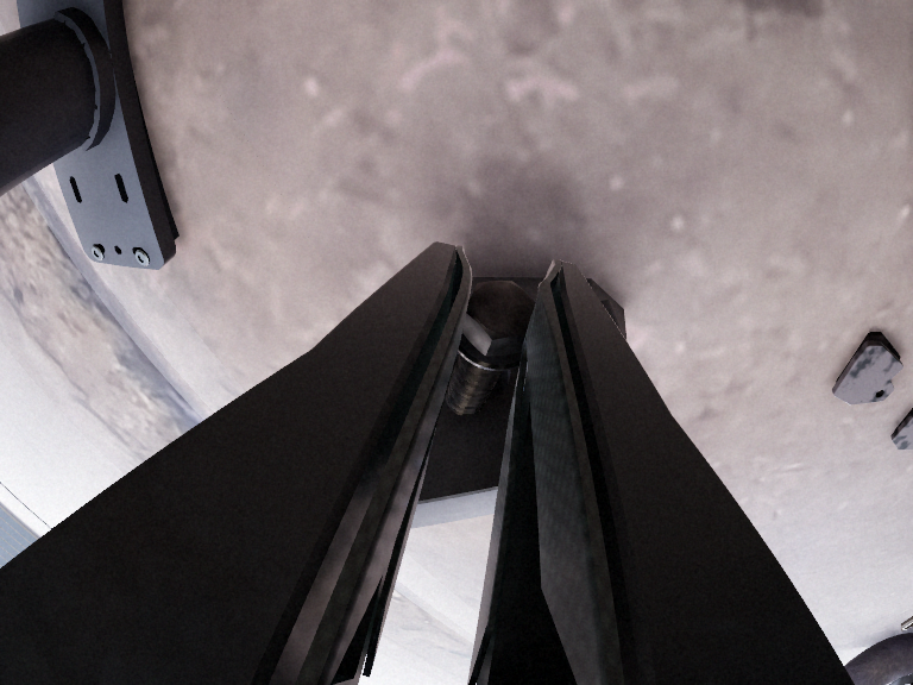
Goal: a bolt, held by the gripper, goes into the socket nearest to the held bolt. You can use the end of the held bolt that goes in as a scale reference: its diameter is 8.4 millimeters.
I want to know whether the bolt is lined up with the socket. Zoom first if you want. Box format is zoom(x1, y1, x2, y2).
zoom(390, 320, 570, 500)
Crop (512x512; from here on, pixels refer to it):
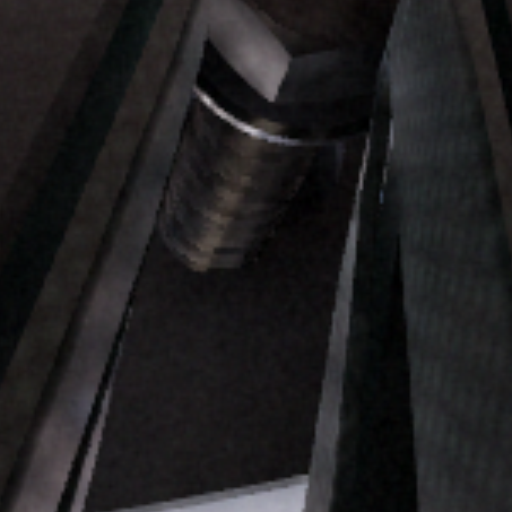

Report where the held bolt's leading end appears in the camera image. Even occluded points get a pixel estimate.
[214, 222]

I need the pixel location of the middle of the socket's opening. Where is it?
[253, 150]

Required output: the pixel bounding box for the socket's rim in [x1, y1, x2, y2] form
[163, 72, 344, 233]

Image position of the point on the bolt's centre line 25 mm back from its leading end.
[287, 50]

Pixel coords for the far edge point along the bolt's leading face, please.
[208, 170]

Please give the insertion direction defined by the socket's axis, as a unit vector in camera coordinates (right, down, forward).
[0.09, 0.51, 0.85]

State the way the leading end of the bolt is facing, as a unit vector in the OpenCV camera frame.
[-0.15, 0.50, 0.85]

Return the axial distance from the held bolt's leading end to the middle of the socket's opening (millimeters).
1.7 mm

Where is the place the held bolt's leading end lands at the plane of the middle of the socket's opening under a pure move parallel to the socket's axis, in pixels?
[216, 231]

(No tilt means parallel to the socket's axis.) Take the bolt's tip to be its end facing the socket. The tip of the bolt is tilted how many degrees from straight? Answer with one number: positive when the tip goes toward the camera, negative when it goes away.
-2.1°

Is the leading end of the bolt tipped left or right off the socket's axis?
Left

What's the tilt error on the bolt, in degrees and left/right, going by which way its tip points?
13.6° left

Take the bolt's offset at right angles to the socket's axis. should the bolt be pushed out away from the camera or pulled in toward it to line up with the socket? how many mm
pushed out away from the camera, 6.4 mm

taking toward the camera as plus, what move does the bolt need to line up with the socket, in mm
-6.4 mm

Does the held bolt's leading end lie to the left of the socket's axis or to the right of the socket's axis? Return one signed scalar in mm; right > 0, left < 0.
-3.6

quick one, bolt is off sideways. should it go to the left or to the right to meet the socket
to the right

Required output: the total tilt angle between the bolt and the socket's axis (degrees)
13.8 deg
